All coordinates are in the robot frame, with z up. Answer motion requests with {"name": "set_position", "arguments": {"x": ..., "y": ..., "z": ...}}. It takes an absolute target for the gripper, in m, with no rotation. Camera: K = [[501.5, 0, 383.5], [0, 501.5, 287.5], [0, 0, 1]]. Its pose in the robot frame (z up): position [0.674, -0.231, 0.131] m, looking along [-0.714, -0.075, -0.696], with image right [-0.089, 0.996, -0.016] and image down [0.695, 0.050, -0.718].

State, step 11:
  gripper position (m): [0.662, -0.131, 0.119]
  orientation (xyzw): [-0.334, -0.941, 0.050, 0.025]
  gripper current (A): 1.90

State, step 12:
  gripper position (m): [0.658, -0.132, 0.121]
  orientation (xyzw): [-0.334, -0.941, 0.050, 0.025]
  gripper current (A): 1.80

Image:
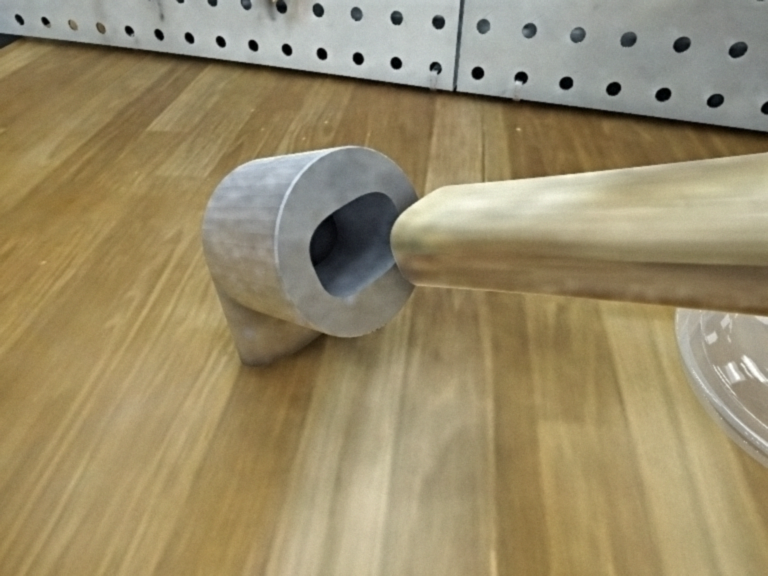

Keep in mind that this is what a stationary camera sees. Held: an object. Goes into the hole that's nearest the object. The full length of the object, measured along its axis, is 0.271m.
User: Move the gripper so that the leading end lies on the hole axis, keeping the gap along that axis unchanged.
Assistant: {"name": "set_position", "arguments": {"x": 0.668, "y": -0.142, "z": 0.125}}
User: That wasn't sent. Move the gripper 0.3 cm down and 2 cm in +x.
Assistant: {"name": "set_position", "arguments": {"x": 0.678, "y": -0.132, "z": 0.118}}
